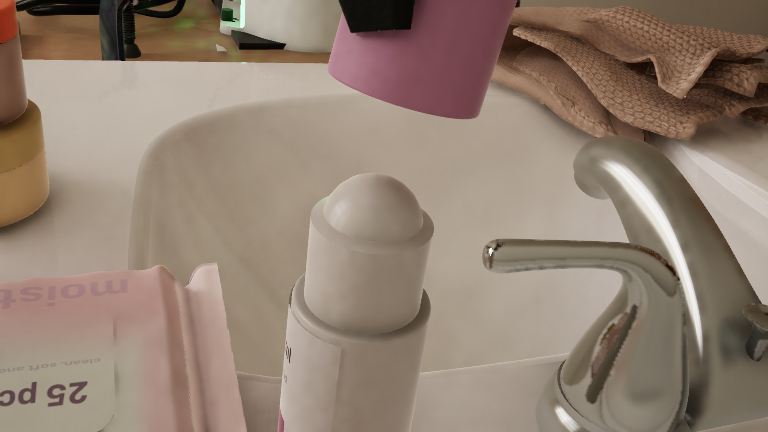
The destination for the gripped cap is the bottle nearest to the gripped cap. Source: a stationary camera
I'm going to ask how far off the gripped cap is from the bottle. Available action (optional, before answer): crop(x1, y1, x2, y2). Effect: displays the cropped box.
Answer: crop(200, 0, 530, 330)
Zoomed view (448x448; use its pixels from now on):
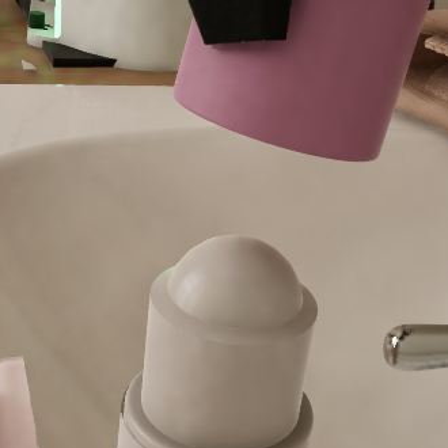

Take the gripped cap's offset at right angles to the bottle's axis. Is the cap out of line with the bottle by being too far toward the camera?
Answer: No

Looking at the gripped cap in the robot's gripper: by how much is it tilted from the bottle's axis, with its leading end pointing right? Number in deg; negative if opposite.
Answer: -9

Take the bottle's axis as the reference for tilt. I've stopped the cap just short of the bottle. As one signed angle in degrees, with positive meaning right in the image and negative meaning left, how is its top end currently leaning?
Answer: 9°

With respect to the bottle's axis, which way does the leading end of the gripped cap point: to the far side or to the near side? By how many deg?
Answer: 9° to the near side
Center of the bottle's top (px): (242, 243)
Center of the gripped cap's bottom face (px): (275, 124)
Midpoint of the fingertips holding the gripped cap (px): (304, 29)
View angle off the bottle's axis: 63°
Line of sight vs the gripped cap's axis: 80°
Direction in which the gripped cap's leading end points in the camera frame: [-0.28, 0.90, 0.34]
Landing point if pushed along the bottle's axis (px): (260, 227)
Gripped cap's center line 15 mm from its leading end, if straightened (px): (288, 37)
